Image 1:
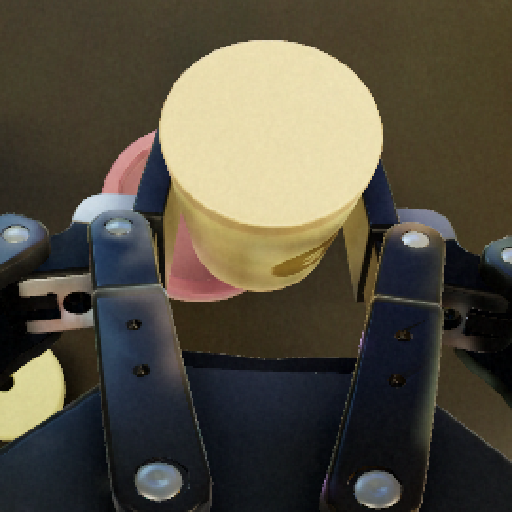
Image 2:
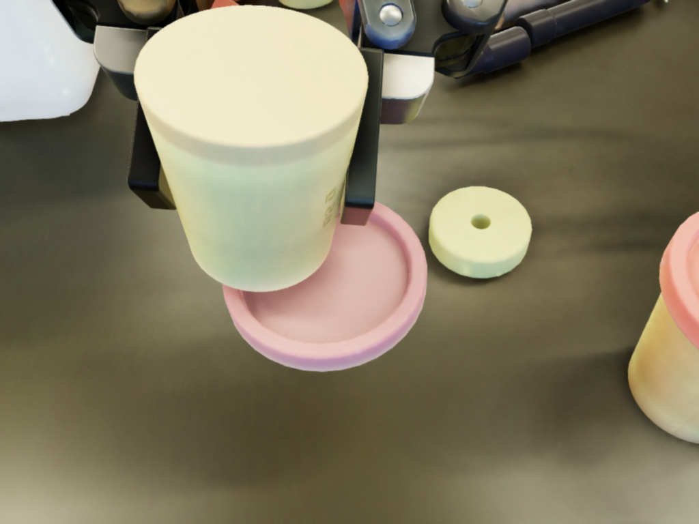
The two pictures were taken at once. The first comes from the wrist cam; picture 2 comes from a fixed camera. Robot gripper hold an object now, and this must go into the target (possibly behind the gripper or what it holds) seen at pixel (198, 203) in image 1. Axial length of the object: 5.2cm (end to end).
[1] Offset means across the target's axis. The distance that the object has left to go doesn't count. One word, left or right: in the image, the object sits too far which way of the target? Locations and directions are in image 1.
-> right
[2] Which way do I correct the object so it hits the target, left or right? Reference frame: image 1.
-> left
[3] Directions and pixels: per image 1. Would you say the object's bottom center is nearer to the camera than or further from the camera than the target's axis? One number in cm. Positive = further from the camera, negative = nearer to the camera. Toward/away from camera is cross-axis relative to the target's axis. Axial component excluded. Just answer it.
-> -0.33
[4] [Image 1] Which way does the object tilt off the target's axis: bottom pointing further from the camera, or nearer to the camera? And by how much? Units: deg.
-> 2° further
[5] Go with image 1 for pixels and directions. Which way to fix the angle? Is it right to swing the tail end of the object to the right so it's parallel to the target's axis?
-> yes
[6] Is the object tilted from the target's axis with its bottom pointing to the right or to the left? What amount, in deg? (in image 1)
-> 7° right
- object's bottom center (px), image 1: (259, 227)
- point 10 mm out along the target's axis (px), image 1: (202, 187)
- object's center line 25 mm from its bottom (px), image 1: (264, 185)
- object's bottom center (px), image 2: (261, 234)
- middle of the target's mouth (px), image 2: (324, 266)
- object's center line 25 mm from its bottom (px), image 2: (258, 166)
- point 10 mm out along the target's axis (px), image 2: (320, 242)
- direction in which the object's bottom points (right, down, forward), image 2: [-0.08, 0.60, 0.79]
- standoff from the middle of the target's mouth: 0.43 cm
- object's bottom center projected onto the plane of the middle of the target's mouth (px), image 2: (264, 245)
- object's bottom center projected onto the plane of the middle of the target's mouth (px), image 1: (256, 233)
